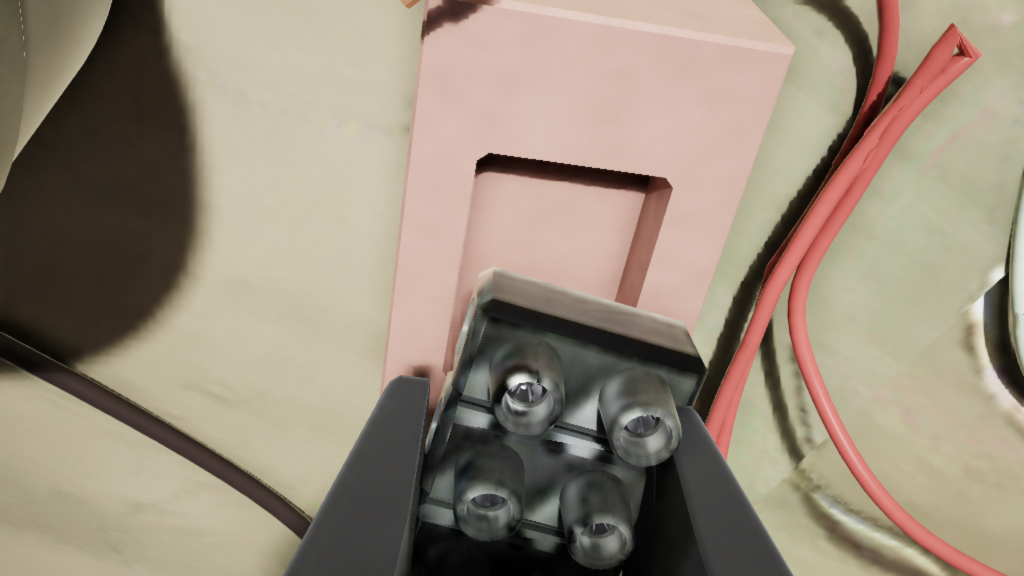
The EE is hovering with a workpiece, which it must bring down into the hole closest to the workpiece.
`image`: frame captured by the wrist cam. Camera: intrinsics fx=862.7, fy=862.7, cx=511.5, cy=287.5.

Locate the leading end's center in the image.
(537, 428)
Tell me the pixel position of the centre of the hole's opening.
(550, 285)
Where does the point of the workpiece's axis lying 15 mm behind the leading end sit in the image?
(544, 518)
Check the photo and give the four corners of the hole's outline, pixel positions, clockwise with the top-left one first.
(478, 151), (675, 179), (609, 395), (441, 377)
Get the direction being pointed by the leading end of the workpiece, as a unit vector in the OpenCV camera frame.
[-0.01, -0.36, 0.93]
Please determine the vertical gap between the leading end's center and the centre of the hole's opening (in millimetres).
24.7 mm
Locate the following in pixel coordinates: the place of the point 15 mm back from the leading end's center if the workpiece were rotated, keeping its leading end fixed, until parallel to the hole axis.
(549, 548)
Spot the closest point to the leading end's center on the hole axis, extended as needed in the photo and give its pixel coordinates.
(568, 422)
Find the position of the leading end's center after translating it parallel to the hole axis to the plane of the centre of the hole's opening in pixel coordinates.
(525, 290)
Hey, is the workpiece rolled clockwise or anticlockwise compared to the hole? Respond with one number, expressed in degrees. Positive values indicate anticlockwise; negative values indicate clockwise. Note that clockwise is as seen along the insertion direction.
-8
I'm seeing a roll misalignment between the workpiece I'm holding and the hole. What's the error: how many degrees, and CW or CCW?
8° CW
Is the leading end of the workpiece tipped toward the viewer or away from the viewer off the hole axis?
away
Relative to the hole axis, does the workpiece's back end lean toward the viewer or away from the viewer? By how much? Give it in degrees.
toward, 13°
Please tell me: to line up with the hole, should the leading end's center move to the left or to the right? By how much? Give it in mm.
right, 3.2 mm
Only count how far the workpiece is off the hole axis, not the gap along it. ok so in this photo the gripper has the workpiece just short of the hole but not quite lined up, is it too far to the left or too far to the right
too far to the left
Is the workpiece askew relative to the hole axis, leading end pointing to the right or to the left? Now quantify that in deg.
0°
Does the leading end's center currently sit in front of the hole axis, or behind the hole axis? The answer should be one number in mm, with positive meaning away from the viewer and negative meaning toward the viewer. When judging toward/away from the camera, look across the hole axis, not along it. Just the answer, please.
0.3
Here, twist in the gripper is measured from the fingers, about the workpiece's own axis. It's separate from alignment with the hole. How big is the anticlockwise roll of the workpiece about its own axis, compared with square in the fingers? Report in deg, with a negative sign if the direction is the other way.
-10
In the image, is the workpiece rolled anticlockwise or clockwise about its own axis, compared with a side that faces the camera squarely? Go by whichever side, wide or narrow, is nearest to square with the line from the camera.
clockwise
